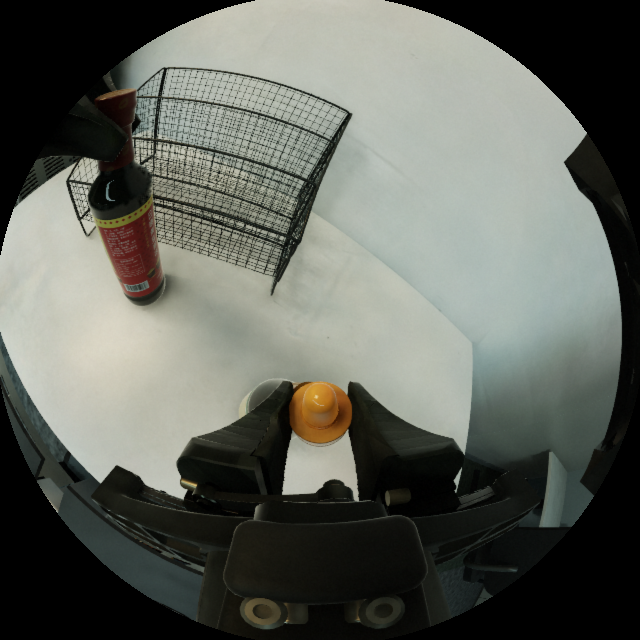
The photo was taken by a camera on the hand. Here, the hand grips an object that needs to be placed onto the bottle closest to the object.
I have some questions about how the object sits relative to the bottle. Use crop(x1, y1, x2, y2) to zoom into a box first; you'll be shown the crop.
crop(290, 350, 450, 510)
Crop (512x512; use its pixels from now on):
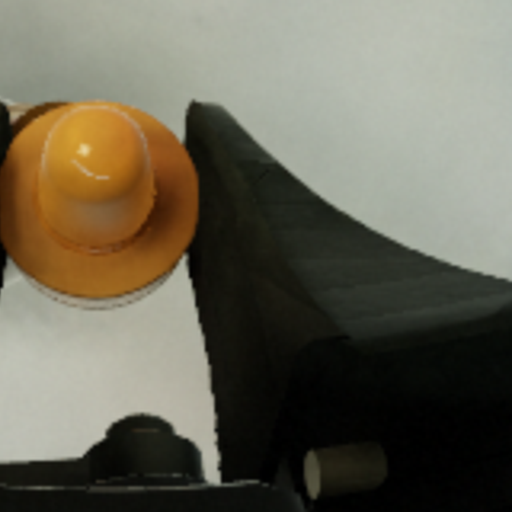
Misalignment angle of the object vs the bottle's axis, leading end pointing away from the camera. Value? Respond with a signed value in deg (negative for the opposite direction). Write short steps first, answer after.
Leading end at (96, 219)
30 mm back along its center line: (96, 178)
If it were straight, that would be at (195, 207)
The difference has a component of 79.3 px closer to the camera
At about 6.81 px/mm, that's 79.3 / 6.81 = 11.6 mm
Its tail end leans asin(11.6 / 30) = 23° that way, so its leading end points farther from the camera
Answer: 23
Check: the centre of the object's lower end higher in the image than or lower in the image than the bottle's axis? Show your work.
Leading end at (96, 219), bottle at (65, 167)
Gap along the axis ≈ 11.6 mm
Pushed straight on, it lands at (69, 222)
Its miss has a component of 54.2 px down in the image
Scale that way ≈ 5.41 px/mm
Offset = 54.2 / 5.41 = 10.0 mm
Answer: Lower
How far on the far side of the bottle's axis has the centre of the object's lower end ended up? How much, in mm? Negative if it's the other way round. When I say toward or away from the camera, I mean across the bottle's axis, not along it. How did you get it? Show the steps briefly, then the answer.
Leading end at (96, 219), bottle at (65, 167)
Gap along the axis ≈ 11.6 mm
Pushed straight on, it lands at (69, 222)
Its miss has a component of 6.2 px closer to the camera
Scale that way ≈ 5.08 px/mm
Offset = 6.2 / 5.08 = 1.2 mm
Answer: -1.2
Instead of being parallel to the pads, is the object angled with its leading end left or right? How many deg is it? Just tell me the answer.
1 degree right
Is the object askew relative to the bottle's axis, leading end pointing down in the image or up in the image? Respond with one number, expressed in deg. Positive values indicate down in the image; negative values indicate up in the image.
12
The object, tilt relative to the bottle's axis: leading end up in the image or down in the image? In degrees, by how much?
12 degrees down
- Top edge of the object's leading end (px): (79, 134)
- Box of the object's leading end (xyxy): [3, 132, 189, 310]
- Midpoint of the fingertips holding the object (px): (97, 147)
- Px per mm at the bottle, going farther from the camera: 5.0
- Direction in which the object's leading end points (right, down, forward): [0.00, 0.58, 0.82]
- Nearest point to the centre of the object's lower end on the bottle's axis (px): (91, 160)
